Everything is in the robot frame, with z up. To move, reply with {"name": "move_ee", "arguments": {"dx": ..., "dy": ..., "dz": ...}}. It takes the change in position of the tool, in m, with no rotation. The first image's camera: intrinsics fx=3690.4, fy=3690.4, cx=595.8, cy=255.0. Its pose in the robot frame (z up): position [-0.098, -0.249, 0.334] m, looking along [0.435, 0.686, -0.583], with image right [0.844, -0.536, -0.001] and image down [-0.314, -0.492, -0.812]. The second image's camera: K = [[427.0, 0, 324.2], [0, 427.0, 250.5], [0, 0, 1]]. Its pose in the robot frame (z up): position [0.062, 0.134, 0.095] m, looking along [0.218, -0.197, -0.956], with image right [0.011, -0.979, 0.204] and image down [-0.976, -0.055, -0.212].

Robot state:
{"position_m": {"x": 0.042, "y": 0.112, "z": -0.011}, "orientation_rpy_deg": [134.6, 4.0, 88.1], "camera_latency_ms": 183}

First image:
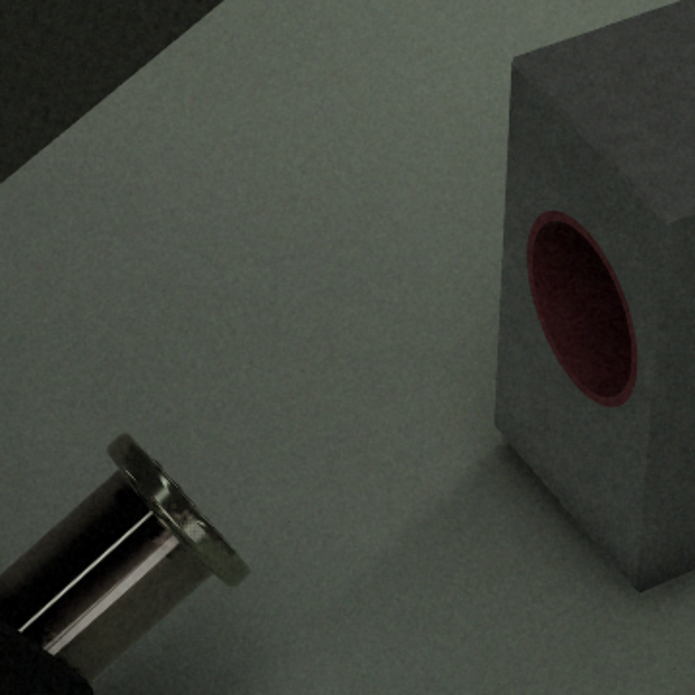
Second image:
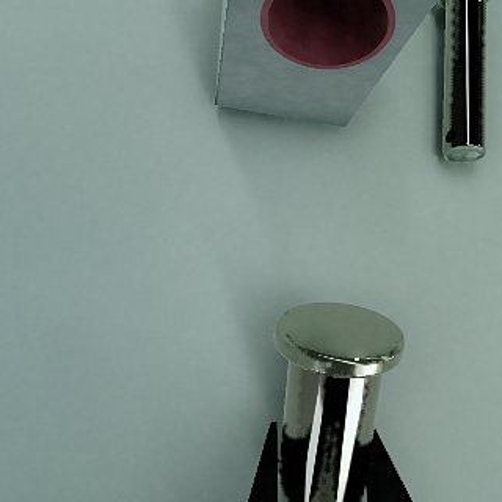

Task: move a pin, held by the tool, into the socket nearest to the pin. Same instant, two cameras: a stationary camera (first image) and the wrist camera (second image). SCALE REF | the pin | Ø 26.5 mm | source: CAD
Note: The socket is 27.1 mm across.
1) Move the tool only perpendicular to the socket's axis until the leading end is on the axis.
{"name": "move_ee", "arguments": {"dx": 0.000, "dy": 0.004, "dz": 0.004}}
